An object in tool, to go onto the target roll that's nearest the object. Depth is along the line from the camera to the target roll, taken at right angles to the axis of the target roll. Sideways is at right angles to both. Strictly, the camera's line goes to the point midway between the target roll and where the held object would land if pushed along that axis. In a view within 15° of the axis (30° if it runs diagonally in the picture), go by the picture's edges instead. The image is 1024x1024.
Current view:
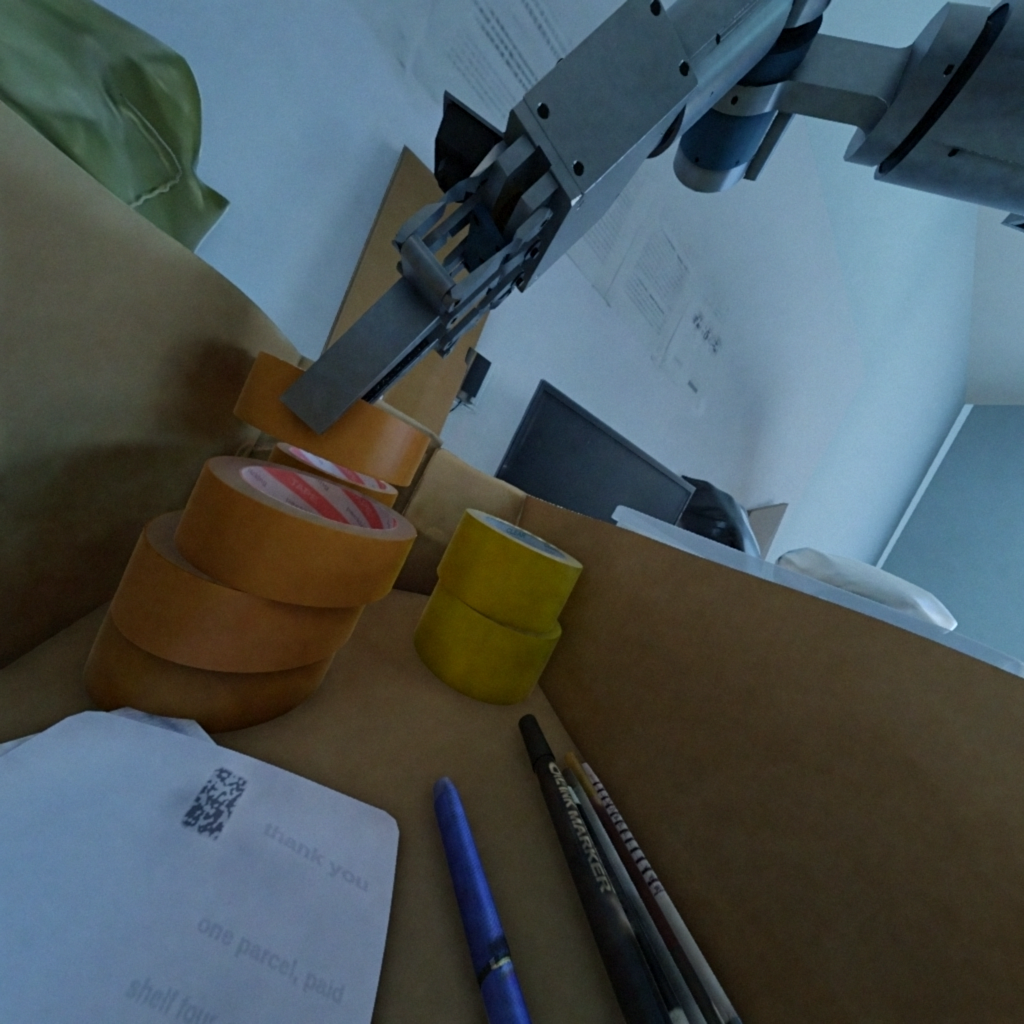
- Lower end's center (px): [332, 452]
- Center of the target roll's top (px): [328, 497]
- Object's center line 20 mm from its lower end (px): [345, 423]
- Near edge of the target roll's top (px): [319, 525]
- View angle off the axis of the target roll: 76.6 degrees
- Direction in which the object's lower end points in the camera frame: [-0.44, 0.90, 0.05]
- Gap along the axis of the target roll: 18.8 mm
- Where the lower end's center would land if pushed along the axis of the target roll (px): [320, 478]
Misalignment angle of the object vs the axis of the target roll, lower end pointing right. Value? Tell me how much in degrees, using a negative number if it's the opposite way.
-0.1
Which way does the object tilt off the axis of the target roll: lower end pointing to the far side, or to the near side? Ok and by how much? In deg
0.4 degrees to the near side
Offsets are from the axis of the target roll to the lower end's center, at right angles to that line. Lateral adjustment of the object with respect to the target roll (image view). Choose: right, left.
Right
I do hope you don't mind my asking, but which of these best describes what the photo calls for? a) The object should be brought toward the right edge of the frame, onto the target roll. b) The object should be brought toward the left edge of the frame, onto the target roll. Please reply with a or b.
a
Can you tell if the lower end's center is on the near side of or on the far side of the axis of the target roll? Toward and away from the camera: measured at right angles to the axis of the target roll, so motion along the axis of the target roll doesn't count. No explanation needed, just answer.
Far side
